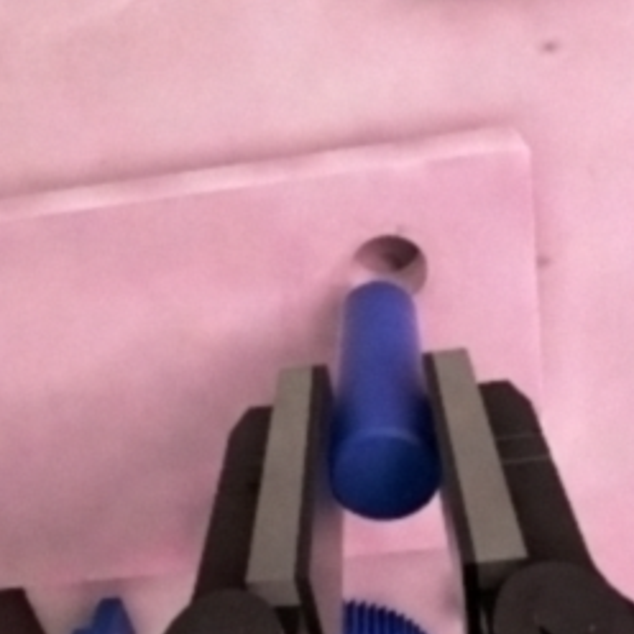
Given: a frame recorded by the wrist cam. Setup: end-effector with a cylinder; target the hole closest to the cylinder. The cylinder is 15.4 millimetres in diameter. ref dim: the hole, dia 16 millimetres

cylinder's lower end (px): [378, 314]
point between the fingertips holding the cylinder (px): [382, 437]
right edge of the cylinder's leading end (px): [416, 311]
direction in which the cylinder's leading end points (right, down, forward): [0.05, -0.32, 0.95]
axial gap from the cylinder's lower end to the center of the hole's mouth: 7 mm
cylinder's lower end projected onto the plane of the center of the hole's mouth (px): [377, 295]
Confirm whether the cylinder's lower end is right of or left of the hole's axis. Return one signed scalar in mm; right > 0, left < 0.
-3
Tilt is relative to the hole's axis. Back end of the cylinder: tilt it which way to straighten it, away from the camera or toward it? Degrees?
Away from the camera, 5°
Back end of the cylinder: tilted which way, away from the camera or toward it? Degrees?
Toward the camera, 5°
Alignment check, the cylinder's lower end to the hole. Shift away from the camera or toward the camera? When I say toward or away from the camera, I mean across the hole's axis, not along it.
toward
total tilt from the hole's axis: 5°
